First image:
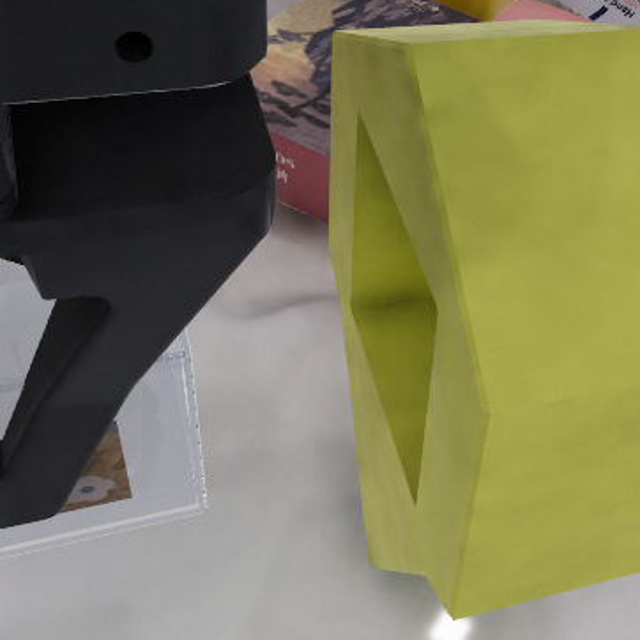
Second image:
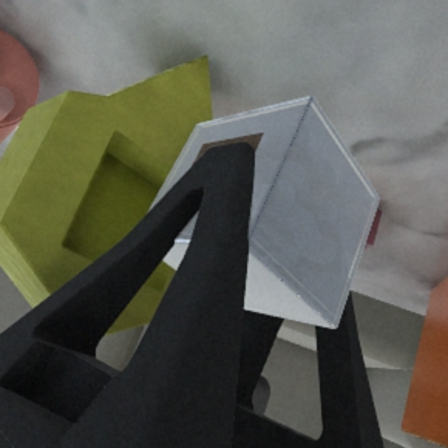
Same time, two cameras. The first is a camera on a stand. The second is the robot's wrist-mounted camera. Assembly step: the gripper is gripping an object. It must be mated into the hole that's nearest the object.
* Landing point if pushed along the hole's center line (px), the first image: (375, 293)
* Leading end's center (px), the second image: (210, 217)

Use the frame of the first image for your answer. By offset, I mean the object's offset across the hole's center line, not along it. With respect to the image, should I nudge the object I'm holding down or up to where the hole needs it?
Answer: down

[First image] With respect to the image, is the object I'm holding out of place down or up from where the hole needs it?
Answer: up
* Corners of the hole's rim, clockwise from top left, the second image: (115, 128), (200, 191), (161, 292), (59, 245)
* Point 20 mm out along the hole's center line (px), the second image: (173, 216)
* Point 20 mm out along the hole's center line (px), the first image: (255, 328)
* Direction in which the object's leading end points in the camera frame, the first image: [0.92, -0.16, 0.37]
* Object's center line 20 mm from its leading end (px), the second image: (256, 217)

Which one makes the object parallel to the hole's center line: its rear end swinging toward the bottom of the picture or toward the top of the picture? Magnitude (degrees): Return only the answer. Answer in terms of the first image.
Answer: 1° up

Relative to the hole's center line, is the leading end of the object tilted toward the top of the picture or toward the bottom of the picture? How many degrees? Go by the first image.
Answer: 1° up
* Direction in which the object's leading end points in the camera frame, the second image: [-0.68, -0.03, 0.73]
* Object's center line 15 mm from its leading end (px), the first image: (69, 339)
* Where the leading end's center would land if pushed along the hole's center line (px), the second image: (155, 216)
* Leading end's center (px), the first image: (177, 322)

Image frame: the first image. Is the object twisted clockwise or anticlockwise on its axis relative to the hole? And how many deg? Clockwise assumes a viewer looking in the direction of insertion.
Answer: 7° clockwise

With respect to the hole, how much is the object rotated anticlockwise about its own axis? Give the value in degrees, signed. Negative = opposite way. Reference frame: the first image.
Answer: -7
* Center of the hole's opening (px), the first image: (386, 309)

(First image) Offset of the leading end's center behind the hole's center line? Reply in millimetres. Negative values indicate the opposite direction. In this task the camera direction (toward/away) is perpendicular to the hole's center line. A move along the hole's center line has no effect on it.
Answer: +6.6

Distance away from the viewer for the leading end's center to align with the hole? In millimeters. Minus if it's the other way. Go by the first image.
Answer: -6.6

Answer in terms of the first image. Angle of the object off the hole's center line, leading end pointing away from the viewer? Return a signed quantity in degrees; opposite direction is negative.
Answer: 0
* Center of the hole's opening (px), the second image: (139, 215)

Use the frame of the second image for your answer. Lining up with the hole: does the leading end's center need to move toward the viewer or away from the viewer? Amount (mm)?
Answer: 7.2 mm toward
